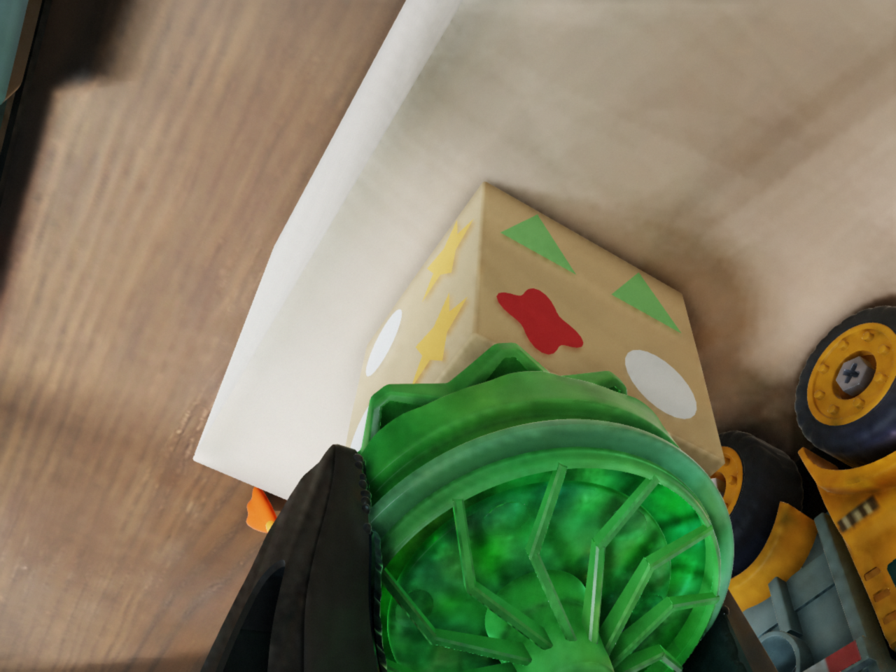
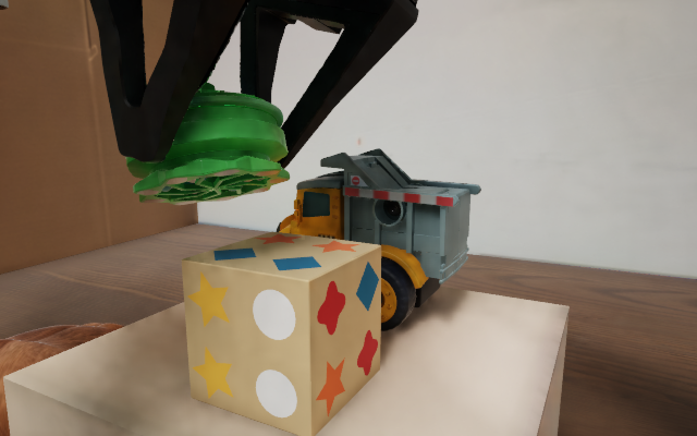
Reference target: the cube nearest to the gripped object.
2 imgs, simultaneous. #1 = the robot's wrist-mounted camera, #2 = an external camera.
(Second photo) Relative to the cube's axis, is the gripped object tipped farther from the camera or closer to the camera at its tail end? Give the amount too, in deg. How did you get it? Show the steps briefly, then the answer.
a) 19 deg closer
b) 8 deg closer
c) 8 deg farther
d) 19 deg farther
If it were straight, the gripped object would be seen about 83° from end-on
It's seen about 102° from end-on
Its tail end leans 102 - 83 = 19° farther from the camera, so its leading end points closer to the camera
Answer: d
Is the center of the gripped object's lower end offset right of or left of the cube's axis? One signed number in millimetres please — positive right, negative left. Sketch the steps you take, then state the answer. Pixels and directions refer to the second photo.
Leading end at [215, 189], cube at [286, 249]
Gap along the axis ≈ 21.8 mm
Pushed straight on, it lands at [218, 254]
Its miss has a component of 68.5 px left
Scale that way ≈ 3.02 px/mm
Offset = 68.5 / 3.02 = 22.7 mm
Answer: -22.7
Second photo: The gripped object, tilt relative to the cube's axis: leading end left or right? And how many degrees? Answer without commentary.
right, 7 deg
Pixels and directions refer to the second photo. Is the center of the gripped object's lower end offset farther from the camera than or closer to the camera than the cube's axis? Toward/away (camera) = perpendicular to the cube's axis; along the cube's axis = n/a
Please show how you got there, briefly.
The second photo: leading end at [215, 189], cube at [286, 249]
The first photo: leading end at [487, 499], cube at [520, 493]
Let g be the gap along the axis, d the offset away from the second photo's camera, and s the offset to the right in the second photo
s ≈ -22.7 mm
In the second photo it looks 20.2 mm out along the axis: 0.97 g + 0.25 d + 0.02 s = 20.2
In the first photo it looks -4.5 mm across the axis (right is positive): 0.99 d + 0.1 s = -4.5
Solving: g = 21.9 mm, d = -2.3 mm
Answer: closer
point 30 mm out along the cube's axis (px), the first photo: [520, 647]
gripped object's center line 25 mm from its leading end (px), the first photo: [546, 633]
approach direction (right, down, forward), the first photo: [0.06, -0.61, 0.79]
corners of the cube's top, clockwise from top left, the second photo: [179, 257], [272, 229], [382, 242], [308, 280]
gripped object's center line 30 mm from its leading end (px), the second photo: [201, 100]
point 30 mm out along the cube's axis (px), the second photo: [284, 162]
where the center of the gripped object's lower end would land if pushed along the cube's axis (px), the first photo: [491, 395]
